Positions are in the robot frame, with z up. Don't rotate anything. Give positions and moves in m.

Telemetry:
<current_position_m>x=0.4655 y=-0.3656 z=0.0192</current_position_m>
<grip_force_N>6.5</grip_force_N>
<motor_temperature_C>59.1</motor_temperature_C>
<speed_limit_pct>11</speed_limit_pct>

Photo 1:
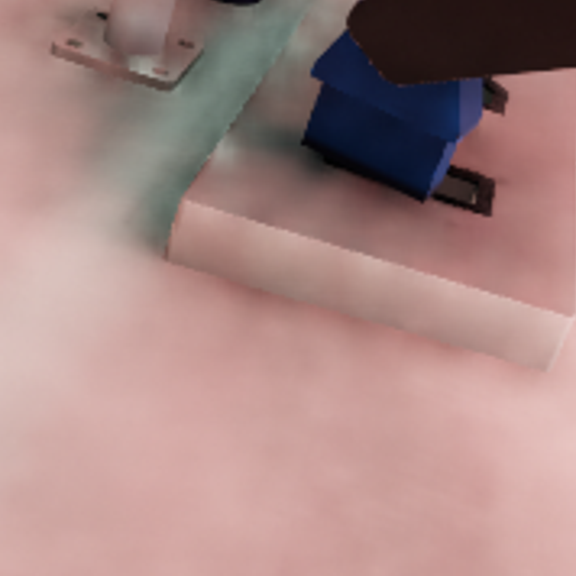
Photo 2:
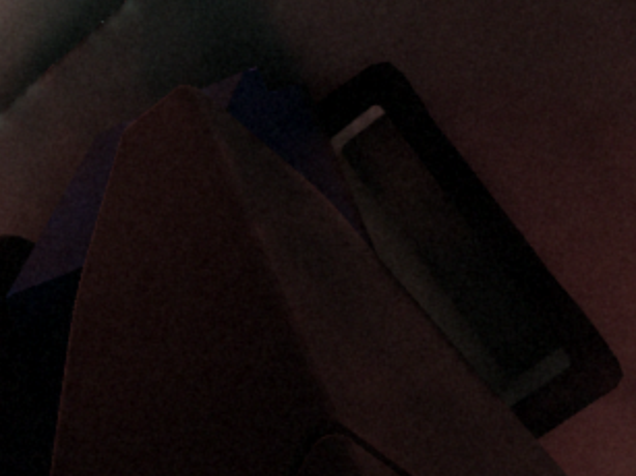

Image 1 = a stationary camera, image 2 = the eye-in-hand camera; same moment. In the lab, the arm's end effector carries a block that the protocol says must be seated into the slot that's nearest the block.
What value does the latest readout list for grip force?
6.5 N
